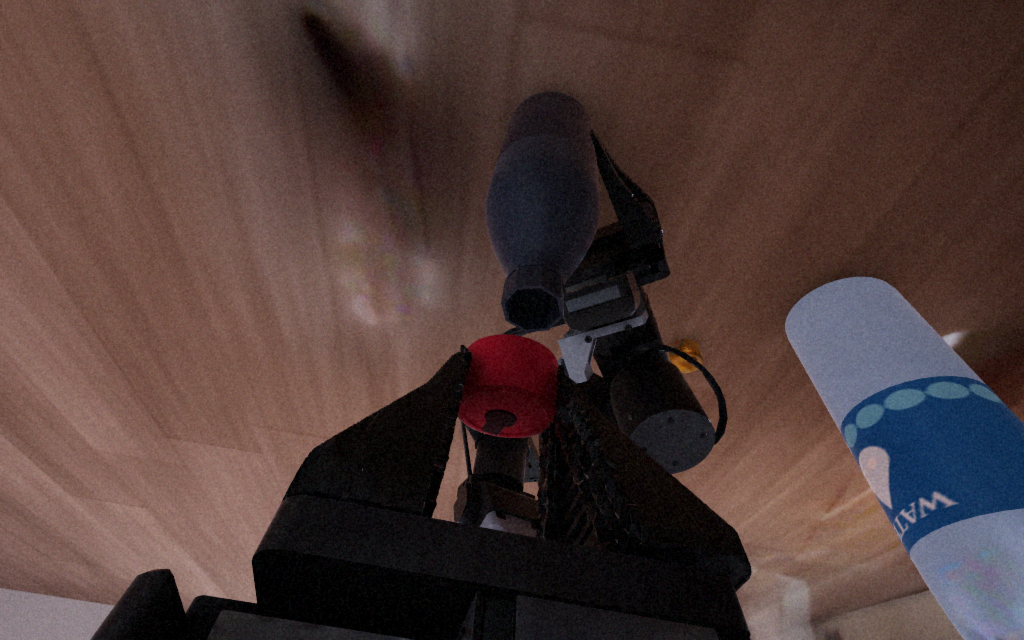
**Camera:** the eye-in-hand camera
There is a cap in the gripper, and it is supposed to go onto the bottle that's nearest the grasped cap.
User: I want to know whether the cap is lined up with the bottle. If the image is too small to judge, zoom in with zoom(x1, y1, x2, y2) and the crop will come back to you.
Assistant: zoom(350, 160, 620, 430)
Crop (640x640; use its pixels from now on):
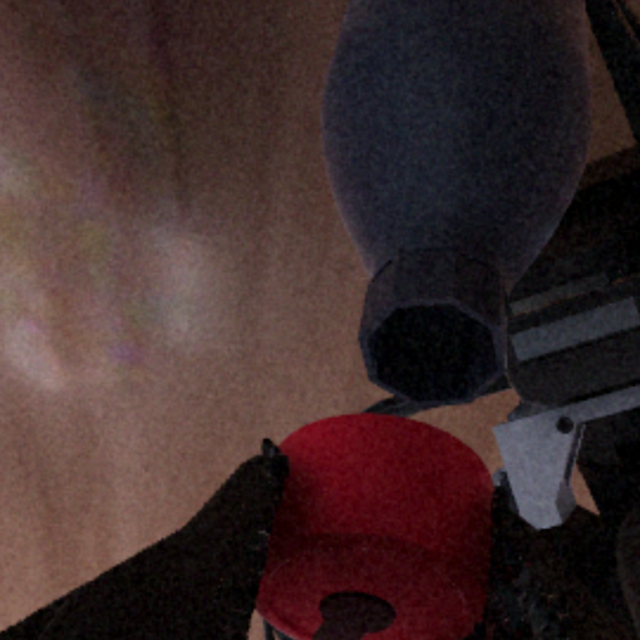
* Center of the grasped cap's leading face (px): (380, 485)
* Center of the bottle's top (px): (432, 354)
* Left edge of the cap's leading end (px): (267, 472)
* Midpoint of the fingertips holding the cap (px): (375, 510)
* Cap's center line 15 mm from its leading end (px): (368, 577)
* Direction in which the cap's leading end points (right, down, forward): [0.10, -0.74, 0.66]
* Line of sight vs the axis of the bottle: 41°
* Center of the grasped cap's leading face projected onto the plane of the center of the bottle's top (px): (404, 305)
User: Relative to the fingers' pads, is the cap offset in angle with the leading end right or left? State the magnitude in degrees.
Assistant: 0°
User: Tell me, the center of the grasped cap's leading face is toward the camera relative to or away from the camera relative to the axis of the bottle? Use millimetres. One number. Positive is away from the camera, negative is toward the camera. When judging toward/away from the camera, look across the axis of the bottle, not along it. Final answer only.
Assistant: -10
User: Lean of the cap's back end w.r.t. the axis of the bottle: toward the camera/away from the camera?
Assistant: Away
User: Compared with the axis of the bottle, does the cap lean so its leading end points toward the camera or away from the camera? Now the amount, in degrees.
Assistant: Toward, 6°
